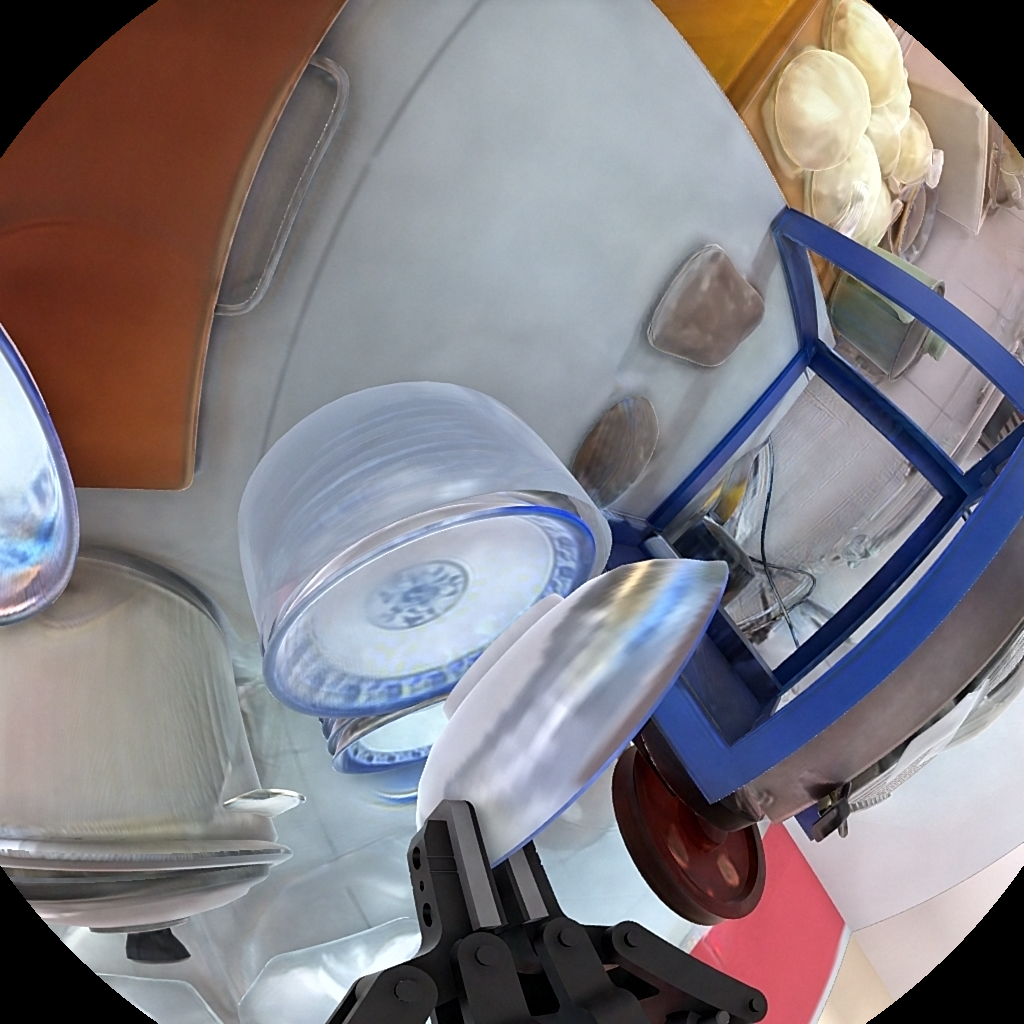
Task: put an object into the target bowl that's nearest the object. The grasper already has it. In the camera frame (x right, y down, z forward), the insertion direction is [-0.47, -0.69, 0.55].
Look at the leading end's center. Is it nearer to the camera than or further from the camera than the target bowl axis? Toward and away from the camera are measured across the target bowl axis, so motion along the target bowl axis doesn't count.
nearer

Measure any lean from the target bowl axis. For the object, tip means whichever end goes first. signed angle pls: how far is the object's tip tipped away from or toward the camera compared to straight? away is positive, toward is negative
-7°

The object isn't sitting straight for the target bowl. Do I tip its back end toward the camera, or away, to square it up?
Toward

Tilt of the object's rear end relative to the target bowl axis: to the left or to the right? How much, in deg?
18° right
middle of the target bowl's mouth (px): (444, 639)
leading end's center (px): (502, 656)
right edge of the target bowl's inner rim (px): (589, 564)
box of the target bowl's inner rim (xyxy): [276, 516, 588, 713]
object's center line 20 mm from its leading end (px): (536, 687)
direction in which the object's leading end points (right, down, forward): [-0.73, -0.58, 0.36]
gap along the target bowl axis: 29.2 mm
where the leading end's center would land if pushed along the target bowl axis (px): (472, 603)
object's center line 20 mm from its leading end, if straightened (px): (524, 695)
